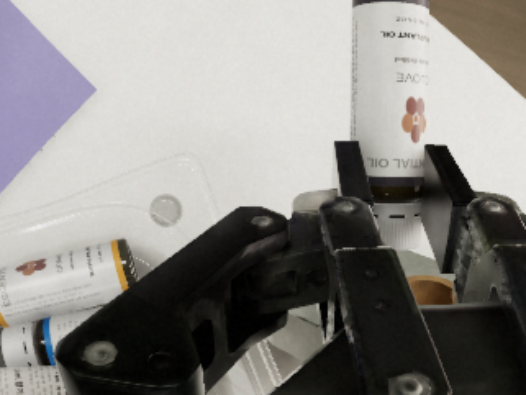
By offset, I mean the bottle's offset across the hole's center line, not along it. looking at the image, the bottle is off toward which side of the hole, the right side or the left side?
the left side
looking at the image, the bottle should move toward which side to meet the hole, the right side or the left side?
the right side
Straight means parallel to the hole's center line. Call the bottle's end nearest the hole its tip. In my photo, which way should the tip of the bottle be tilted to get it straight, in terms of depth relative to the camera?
Away from the camera
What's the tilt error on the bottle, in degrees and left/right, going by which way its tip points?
1.8° right
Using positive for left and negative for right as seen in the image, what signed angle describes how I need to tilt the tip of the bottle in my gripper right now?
1.8°
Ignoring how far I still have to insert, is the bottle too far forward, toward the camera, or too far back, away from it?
It's too far forward.
